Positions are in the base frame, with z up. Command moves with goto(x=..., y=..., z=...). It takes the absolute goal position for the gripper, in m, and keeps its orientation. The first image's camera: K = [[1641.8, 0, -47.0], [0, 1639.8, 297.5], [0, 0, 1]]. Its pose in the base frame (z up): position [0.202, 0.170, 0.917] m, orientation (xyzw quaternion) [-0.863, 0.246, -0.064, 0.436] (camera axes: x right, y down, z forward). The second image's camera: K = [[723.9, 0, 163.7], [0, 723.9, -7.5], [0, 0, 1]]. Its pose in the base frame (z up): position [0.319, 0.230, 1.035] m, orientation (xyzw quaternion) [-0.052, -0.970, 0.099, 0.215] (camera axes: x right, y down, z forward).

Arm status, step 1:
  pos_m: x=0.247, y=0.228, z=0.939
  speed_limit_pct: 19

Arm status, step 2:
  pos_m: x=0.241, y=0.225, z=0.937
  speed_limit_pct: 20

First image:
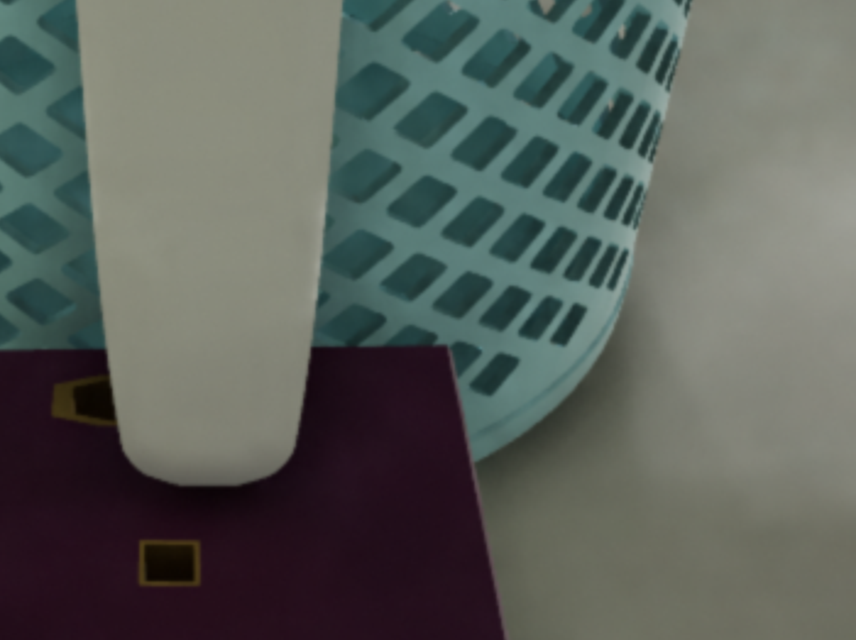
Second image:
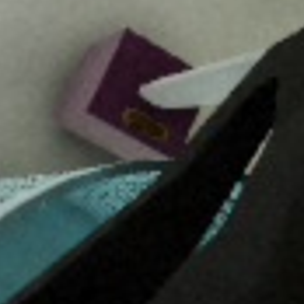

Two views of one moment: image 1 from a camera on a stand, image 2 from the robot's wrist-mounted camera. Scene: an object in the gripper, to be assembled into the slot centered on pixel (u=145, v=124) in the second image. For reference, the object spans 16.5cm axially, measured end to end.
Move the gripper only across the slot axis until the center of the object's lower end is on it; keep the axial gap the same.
goto(x=0.243, y=0.232, z=0.937)
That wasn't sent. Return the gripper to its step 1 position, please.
goto(x=0.247, y=0.228, z=0.939)
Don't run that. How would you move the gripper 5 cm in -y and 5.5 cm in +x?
goto(x=0.296, y=0.175, z=0.937)
